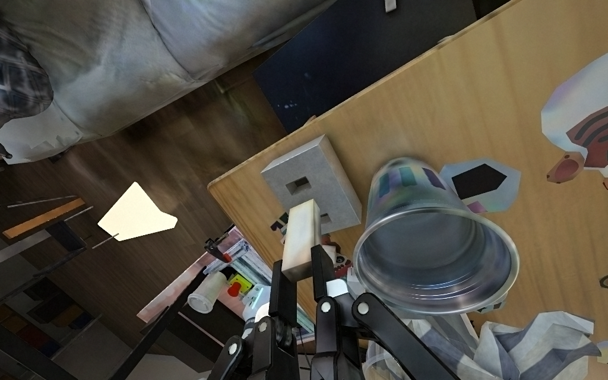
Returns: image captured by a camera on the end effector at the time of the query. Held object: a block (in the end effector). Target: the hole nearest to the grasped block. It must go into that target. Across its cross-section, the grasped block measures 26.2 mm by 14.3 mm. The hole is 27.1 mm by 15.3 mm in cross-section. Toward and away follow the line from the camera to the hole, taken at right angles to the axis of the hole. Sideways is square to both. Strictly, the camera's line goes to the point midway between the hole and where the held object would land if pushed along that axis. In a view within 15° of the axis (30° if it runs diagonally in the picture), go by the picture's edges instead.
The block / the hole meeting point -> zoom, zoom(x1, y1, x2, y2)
zoom(230, 140, 370, 280)
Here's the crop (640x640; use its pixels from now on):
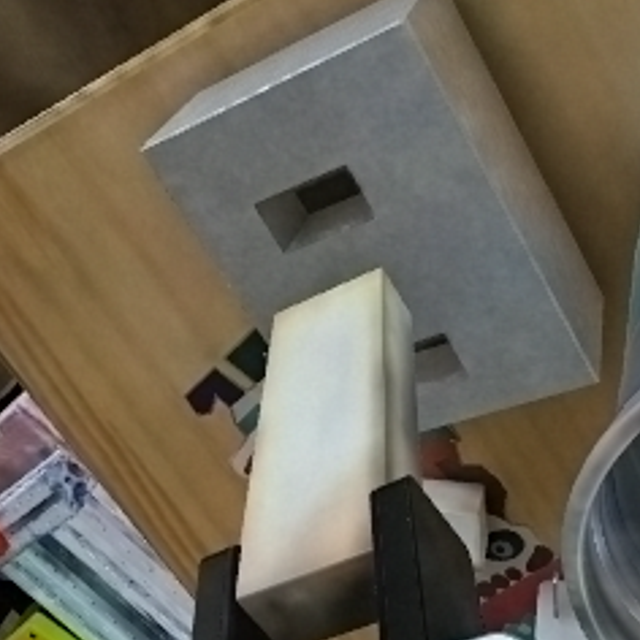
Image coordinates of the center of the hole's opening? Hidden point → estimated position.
[314, 211]
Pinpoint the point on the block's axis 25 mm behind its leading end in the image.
[339, 388]
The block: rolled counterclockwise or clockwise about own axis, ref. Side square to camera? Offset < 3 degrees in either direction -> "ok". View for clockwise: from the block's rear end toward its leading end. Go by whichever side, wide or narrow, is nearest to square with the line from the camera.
counterclockwise
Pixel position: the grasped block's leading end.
[342, 314]
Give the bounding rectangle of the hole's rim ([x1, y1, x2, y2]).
[252, 163, 377, 255]
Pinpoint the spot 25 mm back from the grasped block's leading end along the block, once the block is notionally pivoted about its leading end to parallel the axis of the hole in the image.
[310, 385]
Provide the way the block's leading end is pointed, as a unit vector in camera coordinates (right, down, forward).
[0.03, -0.49, 0.87]
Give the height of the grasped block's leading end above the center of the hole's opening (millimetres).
30
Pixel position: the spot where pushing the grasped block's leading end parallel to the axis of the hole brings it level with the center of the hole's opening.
[373, 247]
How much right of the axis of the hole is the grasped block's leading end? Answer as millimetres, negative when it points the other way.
17
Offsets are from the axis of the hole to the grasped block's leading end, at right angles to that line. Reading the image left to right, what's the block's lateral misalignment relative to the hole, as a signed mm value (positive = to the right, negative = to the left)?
+17 mm
